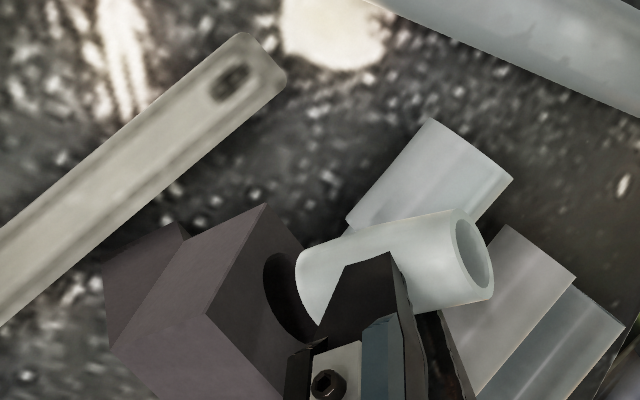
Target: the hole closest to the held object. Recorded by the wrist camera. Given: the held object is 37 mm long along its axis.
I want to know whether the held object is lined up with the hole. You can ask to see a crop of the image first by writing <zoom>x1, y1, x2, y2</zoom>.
<zoom>170, 20, 550, 400</zoom>
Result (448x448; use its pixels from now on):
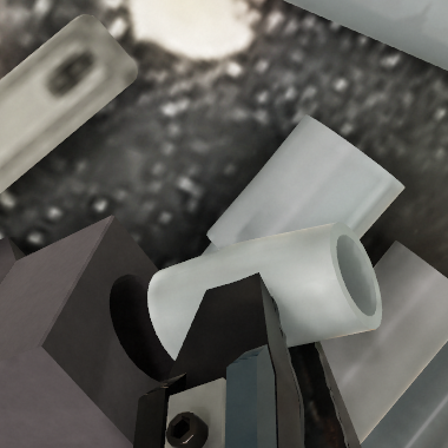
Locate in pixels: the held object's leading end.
(181, 320)
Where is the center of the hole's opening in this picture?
(149, 328)
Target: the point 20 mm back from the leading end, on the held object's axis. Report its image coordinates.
(271, 297)
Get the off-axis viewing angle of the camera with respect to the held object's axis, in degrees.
55
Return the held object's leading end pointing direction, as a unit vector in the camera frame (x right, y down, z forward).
[-0.79, 0.28, 0.55]
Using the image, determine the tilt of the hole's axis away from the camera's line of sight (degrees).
53
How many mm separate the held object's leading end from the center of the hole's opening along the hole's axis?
6.6 mm
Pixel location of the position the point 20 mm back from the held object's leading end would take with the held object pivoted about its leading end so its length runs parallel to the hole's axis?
(269, 288)
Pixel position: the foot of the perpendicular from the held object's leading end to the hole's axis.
(175, 319)
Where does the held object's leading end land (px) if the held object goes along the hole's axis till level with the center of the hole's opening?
(155, 329)
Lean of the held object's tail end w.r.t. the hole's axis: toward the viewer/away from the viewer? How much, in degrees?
1° toward
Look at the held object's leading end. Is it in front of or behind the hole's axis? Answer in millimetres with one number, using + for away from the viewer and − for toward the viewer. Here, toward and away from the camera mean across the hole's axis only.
1.8
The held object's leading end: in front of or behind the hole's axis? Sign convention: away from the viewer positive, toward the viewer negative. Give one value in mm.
1.8
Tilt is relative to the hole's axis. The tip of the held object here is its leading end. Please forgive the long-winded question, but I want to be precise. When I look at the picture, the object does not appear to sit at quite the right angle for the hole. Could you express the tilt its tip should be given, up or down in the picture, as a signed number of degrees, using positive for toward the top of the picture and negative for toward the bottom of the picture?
-5°
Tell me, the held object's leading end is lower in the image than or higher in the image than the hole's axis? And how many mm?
0.6 mm lower
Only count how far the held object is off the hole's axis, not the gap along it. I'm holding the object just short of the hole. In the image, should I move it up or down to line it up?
up
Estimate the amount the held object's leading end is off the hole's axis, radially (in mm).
1.9
